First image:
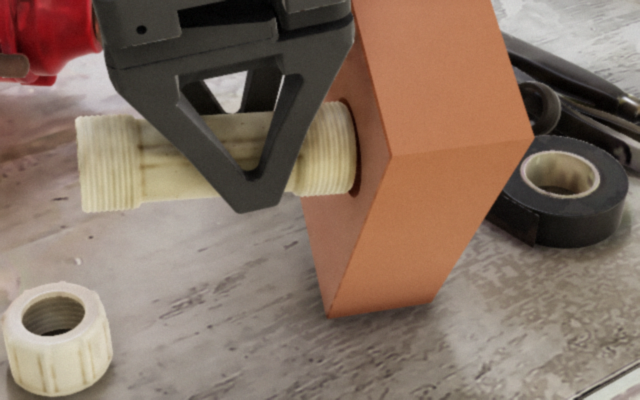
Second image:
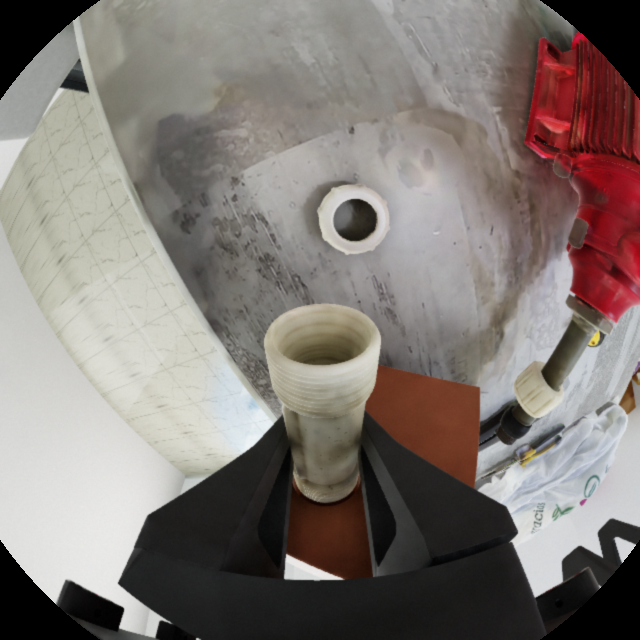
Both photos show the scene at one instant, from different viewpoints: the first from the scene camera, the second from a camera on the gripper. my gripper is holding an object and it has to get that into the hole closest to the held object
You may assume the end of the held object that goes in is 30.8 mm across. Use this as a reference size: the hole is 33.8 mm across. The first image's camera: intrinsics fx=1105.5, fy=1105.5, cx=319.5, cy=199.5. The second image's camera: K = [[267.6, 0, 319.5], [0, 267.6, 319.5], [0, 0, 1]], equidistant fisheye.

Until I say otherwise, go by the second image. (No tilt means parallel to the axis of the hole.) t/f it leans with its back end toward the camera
true
